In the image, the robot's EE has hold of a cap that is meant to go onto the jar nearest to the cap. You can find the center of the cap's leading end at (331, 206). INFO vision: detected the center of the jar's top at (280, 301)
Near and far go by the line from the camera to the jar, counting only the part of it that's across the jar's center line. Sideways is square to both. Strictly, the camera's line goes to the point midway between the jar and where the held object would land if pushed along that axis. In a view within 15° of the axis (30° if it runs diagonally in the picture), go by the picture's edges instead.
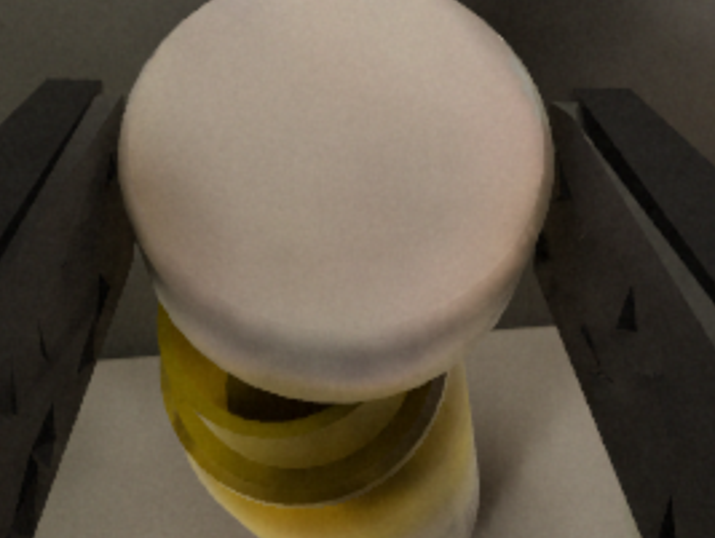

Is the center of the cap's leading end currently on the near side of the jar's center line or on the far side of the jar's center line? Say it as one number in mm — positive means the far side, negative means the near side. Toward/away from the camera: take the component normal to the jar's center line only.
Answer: -3.2

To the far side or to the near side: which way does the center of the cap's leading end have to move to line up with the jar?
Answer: far side

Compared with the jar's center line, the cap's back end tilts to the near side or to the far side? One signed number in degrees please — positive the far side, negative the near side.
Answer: -8

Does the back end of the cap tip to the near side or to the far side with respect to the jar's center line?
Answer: near side

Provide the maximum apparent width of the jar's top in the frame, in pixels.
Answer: 263 px

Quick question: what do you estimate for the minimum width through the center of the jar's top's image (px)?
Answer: 239 px

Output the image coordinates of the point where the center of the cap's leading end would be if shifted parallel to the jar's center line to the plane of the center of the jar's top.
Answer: (361, 298)

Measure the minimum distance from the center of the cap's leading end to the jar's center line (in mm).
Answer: 8.2 mm
